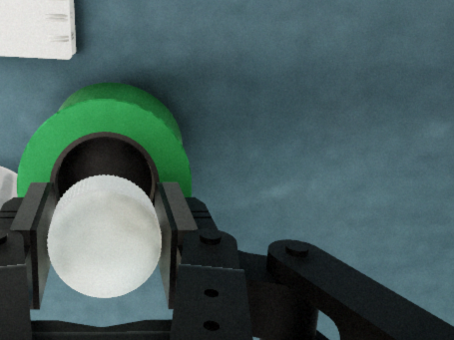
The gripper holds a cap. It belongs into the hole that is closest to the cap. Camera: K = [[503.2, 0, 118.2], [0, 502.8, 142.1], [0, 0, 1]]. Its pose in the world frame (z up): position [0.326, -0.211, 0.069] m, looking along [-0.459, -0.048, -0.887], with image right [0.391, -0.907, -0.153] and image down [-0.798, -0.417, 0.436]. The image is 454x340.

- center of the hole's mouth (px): (104, 186)
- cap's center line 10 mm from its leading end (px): (104, 236)
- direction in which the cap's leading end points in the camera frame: [-0.02, -0.15, 0.99]
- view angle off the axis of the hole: 9°

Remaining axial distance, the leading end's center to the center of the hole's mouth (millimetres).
Unclear when looking along the axis: about 13 to 31 mm. A look from the side would help.
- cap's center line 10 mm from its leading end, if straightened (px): (104, 233)
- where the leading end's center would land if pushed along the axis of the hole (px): (105, 213)

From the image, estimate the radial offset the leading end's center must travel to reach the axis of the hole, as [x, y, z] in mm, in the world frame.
[7.7, 4.1, -3.5]

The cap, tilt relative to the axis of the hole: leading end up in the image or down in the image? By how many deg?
5° up

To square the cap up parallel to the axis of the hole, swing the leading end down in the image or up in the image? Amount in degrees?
5° down

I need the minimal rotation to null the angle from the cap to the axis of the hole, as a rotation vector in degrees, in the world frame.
[-2, 4, 1]

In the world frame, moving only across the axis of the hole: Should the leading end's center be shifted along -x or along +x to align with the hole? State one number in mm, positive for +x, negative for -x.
7.7

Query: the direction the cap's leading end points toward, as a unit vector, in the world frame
[-0.34, 0.04, -0.94]

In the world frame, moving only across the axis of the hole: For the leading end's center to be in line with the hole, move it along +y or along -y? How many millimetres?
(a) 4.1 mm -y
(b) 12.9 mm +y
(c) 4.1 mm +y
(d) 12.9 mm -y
c

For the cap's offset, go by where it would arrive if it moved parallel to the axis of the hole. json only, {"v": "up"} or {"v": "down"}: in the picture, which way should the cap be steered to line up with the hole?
{"v": "up"}
